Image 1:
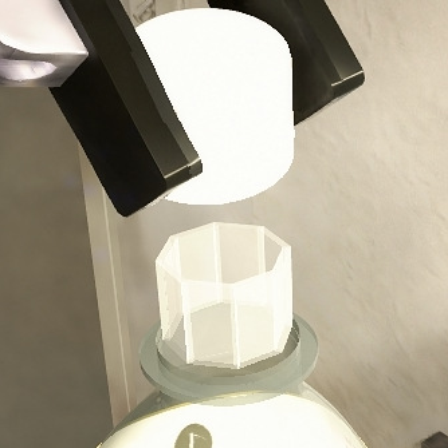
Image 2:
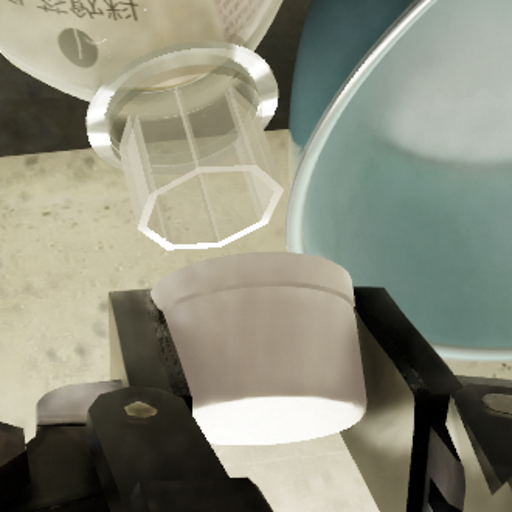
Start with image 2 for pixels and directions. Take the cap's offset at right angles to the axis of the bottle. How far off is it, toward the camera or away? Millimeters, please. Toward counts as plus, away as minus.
+4 mm
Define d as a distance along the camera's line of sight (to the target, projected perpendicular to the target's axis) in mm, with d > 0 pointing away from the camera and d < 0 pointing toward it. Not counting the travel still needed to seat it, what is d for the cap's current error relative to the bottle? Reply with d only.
-4
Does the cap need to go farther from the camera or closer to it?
Farther from the camera, by 4 mm.
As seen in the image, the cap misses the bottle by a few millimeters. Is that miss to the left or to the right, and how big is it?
To the right, 2 mm
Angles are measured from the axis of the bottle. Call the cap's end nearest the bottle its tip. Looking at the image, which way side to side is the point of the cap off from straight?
Right
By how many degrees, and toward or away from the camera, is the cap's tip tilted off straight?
7.0 degrees, toward the camera.
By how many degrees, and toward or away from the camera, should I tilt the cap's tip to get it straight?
7.0 degrees, away from the camera.
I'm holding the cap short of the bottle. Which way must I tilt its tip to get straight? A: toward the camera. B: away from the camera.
B
